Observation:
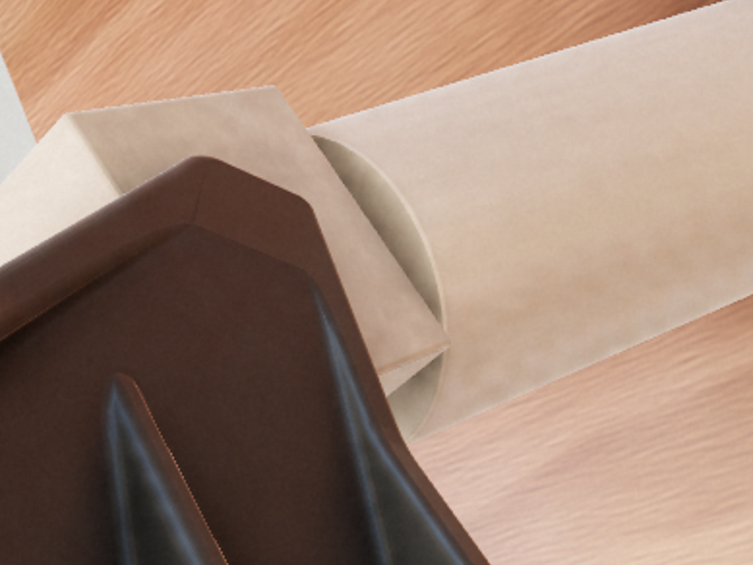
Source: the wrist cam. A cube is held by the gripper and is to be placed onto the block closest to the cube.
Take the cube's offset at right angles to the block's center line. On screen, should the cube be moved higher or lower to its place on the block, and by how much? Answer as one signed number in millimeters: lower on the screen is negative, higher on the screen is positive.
-1 mm
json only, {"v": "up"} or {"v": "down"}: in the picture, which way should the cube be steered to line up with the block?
{"v": "down"}
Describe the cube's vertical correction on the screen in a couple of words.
Move it down
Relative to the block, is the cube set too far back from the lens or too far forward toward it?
Too far back from the lens, 3 mm.
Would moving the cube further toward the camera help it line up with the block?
Yes
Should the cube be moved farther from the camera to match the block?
No
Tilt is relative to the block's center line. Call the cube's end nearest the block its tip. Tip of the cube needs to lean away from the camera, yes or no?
No
